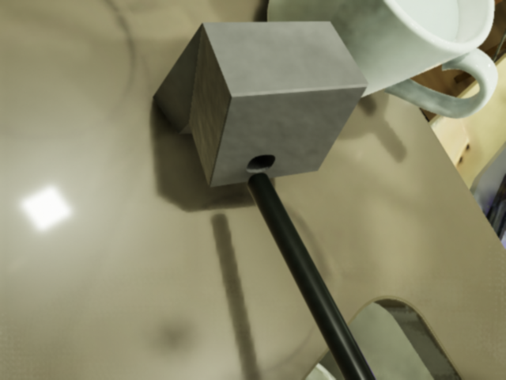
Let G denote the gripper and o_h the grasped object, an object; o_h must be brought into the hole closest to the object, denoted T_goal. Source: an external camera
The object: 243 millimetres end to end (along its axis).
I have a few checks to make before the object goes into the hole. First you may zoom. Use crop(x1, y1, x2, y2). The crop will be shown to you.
crop(170, 130, 300, 260)
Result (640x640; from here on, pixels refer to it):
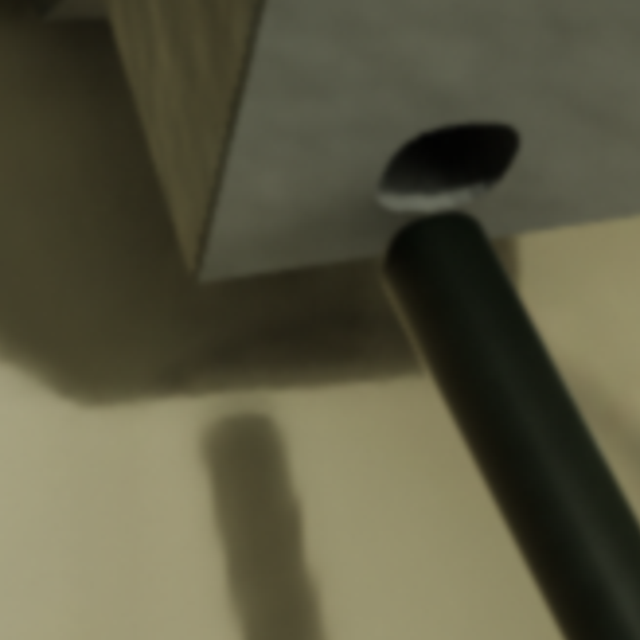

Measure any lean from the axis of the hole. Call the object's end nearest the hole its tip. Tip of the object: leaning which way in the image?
Left

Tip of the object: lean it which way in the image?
Right

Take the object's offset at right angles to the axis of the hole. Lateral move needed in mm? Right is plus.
3 mm

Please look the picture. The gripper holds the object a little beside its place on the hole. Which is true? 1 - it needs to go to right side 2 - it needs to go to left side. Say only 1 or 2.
1

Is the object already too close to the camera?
No

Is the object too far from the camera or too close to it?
Too far from the camera, by 3 mm.

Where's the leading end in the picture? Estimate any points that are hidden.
[423, 235]

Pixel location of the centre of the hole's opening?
[448, 168]

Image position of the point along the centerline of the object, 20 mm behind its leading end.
[541, 464]

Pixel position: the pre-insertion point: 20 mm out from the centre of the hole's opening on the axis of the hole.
[542, 404]

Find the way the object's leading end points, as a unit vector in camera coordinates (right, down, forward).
[-0.40, -0.80, 0.45]

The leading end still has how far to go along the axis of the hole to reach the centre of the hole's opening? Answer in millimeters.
3 mm

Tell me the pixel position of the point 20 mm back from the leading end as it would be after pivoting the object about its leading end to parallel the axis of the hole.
[514, 473]

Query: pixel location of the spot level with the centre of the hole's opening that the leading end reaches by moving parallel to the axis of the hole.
[411, 206]
